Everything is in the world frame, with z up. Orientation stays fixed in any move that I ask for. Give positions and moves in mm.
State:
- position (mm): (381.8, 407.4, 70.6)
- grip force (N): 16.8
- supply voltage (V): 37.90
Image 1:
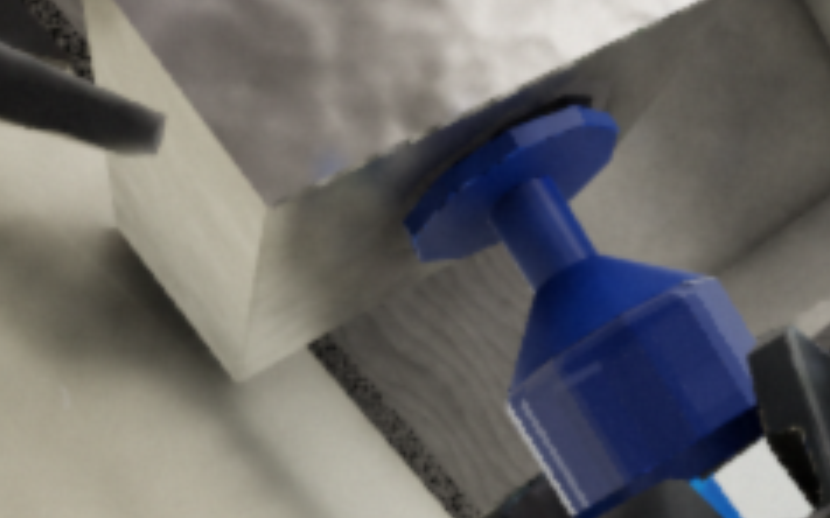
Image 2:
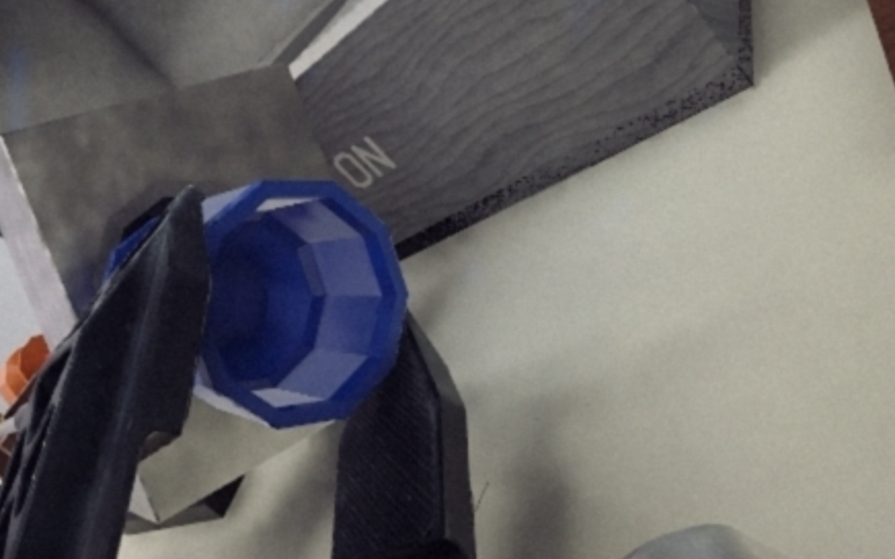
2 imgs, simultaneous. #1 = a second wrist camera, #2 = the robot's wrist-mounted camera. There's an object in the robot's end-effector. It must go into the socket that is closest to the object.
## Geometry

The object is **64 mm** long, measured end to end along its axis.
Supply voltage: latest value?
37.90 V
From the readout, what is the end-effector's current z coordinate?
70.6 mm
